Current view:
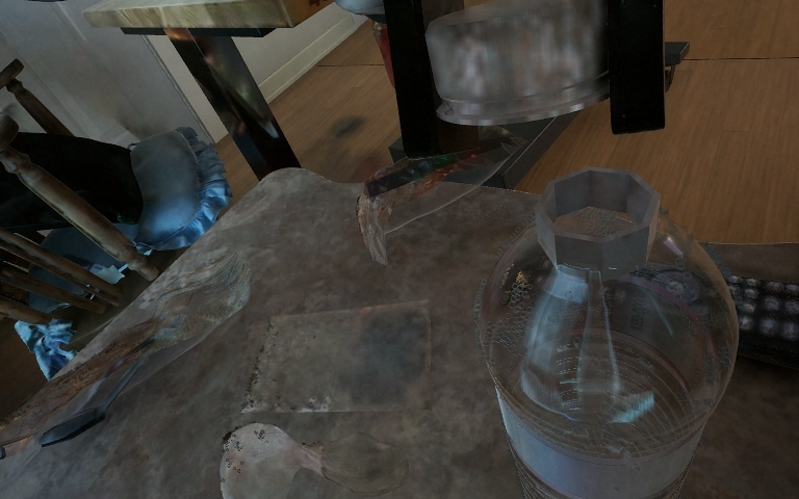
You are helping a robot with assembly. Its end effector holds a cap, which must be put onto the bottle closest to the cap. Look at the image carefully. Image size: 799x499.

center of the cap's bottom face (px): [525, 95]
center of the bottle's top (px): [594, 201]
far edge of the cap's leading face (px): [528, 74]
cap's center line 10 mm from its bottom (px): [519, 32]
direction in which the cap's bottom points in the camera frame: [0.22, 0.84, 0.49]
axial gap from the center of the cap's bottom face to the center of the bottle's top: 30.7 mm
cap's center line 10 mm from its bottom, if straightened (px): [518, 36]
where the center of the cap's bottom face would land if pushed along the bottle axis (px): [539, 227]
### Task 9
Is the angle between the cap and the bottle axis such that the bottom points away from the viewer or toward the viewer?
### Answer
toward
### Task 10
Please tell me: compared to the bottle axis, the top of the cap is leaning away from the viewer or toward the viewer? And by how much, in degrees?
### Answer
away, 14 deg
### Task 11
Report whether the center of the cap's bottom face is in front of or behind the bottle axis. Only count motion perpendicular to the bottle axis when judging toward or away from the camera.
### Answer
in front
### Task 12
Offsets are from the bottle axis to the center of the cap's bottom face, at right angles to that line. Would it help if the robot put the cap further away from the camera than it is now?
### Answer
Yes
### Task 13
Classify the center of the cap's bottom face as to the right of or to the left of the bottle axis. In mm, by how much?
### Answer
left, 11.3 mm
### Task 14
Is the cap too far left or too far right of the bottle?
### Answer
left
